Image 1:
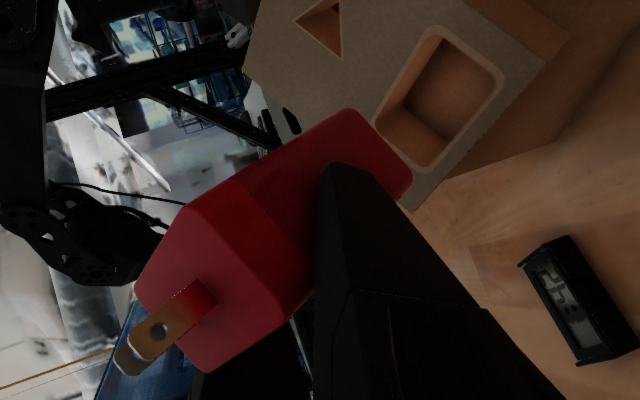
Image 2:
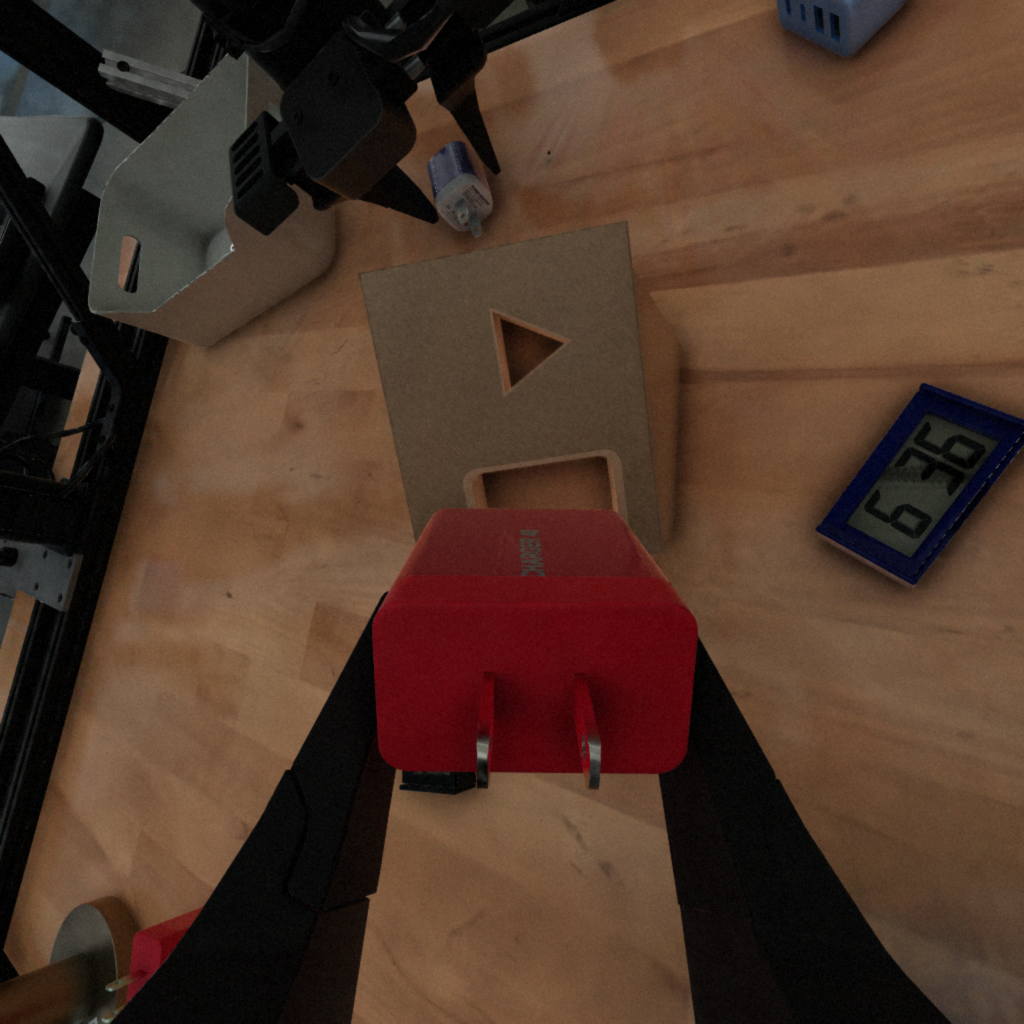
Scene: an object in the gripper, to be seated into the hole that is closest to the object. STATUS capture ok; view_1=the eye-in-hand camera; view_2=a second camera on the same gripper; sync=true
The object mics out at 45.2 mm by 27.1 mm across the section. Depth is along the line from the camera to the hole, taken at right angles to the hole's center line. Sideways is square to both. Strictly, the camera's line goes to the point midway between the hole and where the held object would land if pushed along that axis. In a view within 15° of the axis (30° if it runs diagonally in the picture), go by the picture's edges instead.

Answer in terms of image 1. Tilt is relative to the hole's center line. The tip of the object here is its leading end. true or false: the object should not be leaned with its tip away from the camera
true
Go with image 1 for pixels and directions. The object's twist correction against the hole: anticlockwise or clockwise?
The twist correction is anticlockwise.
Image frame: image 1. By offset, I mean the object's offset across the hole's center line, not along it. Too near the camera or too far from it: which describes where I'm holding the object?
Too far from it.
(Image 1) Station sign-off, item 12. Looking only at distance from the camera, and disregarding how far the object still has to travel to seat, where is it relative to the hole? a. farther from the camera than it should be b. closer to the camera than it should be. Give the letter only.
a
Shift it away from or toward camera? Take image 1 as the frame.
Toward
